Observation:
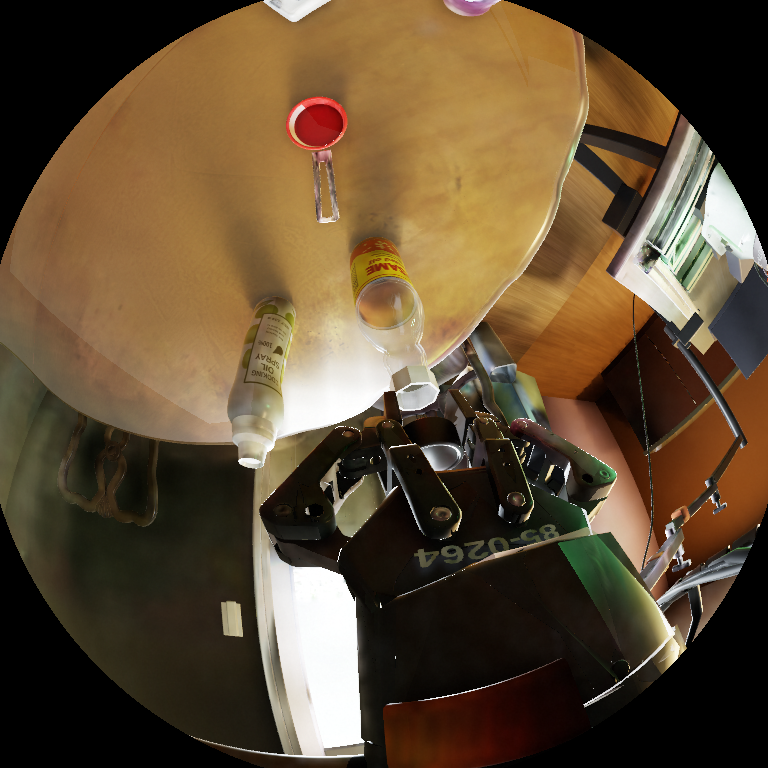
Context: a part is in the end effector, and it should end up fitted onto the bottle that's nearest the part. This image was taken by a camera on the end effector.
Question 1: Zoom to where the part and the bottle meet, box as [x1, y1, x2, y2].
[350, 360, 490, 500]
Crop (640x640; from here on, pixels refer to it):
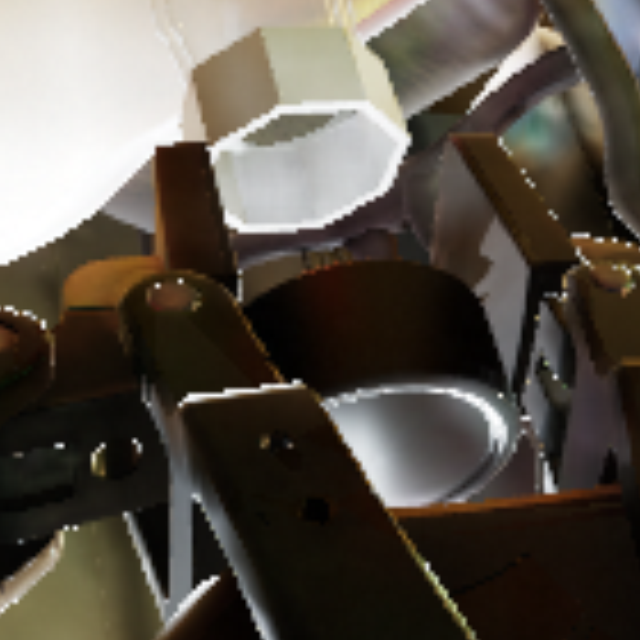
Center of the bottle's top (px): [302, 170]
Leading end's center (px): [348, 349]
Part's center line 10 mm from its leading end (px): [362, 416]
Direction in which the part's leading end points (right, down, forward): [-0.08, -0.67, 0.74]
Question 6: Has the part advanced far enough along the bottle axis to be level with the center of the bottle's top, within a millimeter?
No
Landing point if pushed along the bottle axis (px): [299, 167]
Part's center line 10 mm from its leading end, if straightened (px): [367, 421]
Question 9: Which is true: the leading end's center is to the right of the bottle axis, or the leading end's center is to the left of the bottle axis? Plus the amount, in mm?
Left, 0.4 mm
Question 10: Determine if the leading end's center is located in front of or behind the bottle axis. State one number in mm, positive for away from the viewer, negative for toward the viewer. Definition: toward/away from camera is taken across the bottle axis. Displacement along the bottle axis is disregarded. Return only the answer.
-0.8
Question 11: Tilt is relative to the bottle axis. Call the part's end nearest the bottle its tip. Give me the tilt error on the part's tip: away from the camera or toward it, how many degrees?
Away from the camera, 9°
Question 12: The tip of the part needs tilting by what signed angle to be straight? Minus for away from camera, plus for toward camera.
+9°
